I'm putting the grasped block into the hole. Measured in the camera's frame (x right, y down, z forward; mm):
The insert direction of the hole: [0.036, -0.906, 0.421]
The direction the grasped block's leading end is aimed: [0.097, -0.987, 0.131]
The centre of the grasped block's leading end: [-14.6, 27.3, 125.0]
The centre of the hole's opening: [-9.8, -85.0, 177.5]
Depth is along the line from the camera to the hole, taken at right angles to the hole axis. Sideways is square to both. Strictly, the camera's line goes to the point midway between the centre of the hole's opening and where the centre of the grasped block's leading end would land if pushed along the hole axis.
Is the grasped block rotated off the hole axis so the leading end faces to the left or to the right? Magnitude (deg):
Right, 1.4°
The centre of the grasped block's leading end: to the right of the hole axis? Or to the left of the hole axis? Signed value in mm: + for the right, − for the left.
0
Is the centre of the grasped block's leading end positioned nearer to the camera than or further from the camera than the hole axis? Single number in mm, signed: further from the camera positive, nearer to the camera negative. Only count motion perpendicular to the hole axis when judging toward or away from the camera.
0
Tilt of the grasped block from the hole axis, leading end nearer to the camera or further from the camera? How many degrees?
Nearer, 17.6°
